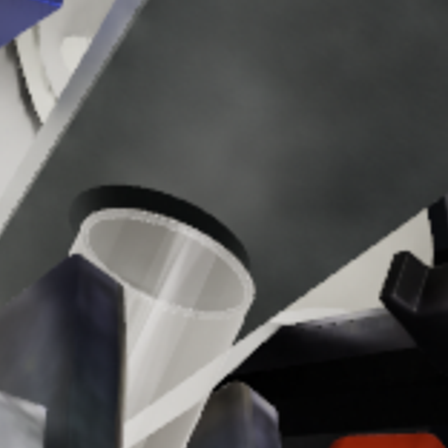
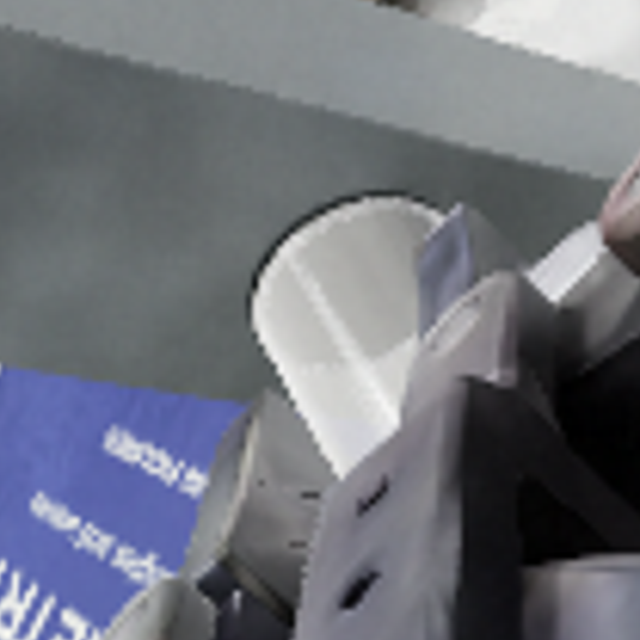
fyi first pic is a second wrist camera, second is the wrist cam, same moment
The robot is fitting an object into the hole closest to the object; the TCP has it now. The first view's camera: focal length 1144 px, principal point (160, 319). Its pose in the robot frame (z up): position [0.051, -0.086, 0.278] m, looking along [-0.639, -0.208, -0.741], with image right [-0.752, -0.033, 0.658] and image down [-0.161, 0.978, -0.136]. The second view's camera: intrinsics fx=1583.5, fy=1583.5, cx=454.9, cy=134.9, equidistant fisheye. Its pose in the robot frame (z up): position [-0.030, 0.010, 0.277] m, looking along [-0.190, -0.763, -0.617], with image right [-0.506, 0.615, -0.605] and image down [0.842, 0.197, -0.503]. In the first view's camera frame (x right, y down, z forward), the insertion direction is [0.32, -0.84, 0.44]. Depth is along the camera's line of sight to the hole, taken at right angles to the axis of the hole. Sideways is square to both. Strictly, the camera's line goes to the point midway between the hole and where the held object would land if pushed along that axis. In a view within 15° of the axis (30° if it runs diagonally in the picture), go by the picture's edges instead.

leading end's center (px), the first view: (167, 263)
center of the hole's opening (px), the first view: (158, 244)
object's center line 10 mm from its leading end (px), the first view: (137, 328)
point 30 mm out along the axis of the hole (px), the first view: (77, 445)
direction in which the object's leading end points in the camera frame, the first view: [0.37, -0.84, 0.40]
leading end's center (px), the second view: (359, 288)
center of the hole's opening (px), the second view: (357, 287)
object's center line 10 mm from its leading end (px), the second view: (393, 347)
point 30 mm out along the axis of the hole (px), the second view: (458, 465)
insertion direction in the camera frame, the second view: [-0.37, -0.51, 0.78]
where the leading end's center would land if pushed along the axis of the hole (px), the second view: (350, 272)
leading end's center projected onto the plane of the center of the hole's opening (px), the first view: (174, 245)
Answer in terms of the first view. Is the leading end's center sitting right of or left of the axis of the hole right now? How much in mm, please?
right, 2.0 mm
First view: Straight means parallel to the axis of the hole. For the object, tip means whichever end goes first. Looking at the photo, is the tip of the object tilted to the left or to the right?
To the right.
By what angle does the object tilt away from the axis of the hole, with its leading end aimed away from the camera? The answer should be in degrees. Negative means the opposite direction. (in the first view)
-3
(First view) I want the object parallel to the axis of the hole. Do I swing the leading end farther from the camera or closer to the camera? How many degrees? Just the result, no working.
farther, 3°
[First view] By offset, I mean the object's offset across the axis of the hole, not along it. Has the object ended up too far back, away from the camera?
No
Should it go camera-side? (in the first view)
No.
